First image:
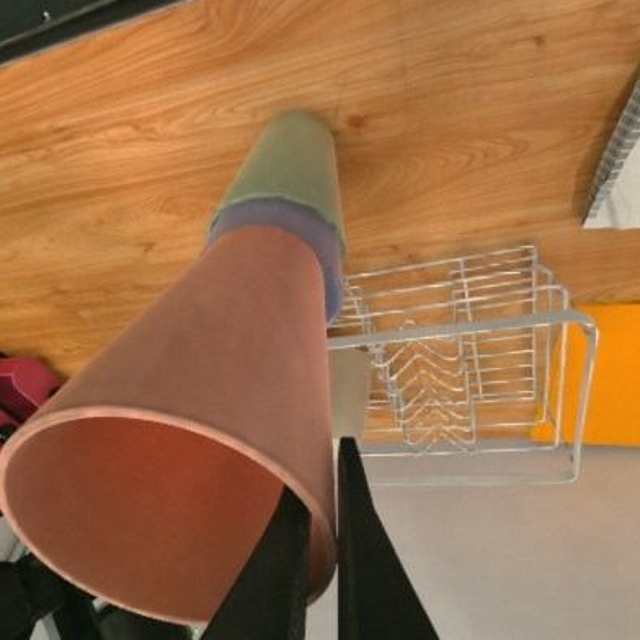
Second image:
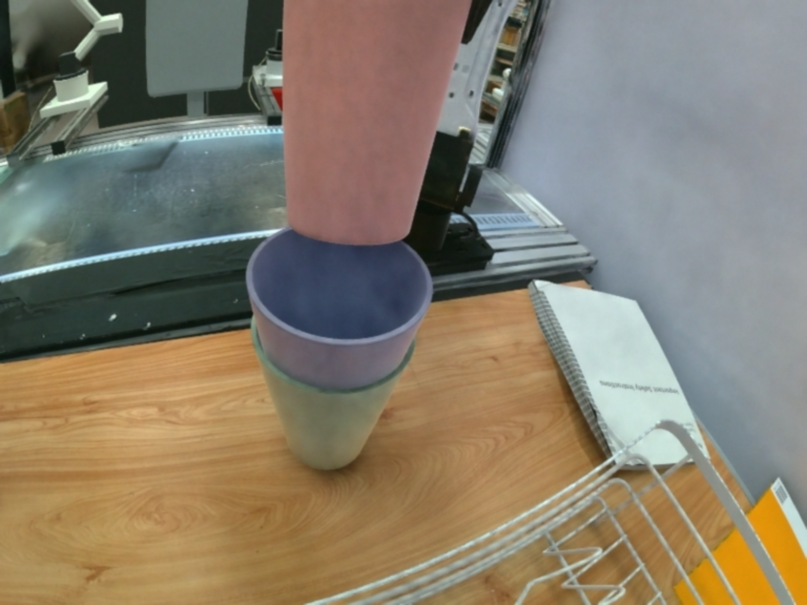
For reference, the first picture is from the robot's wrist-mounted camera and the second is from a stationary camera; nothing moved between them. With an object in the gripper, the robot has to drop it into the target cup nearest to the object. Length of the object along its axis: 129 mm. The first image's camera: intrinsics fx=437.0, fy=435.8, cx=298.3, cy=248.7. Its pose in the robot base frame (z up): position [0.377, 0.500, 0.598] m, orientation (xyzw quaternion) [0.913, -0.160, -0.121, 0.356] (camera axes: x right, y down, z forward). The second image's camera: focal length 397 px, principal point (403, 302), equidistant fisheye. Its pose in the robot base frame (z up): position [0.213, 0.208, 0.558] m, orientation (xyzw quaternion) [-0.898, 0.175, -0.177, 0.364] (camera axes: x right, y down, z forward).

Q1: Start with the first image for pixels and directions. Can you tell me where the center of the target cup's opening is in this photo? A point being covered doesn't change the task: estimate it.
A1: (265, 295)
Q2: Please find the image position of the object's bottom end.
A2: (264, 277)
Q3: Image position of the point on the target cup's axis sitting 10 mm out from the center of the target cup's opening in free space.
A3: (262, 309)
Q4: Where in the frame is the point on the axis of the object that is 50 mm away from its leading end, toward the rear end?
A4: (240, 339)
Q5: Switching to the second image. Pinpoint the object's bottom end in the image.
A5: (348, 226)
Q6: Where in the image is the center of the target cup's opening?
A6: (340, 271)
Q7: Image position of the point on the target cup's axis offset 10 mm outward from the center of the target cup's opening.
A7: (342, 254)
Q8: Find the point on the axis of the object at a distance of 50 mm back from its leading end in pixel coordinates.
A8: (359, 126)
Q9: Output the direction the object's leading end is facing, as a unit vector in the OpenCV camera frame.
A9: [-0.14, 0.89, 0.44]
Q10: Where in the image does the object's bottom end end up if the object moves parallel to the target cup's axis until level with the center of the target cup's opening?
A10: (346, 240)
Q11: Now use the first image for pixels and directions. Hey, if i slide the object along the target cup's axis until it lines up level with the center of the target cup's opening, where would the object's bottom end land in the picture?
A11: (267, 265)
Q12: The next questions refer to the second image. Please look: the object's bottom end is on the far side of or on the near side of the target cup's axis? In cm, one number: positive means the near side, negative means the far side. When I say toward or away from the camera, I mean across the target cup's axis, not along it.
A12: -2.51
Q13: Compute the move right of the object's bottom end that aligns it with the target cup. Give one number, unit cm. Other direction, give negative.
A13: -0.12
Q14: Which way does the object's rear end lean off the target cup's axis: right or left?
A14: Left
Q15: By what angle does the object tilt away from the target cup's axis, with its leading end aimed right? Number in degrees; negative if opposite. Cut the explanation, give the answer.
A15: 2
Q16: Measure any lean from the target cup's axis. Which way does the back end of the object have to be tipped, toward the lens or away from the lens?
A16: Toward the lens
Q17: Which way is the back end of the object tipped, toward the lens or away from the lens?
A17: Away from the lens
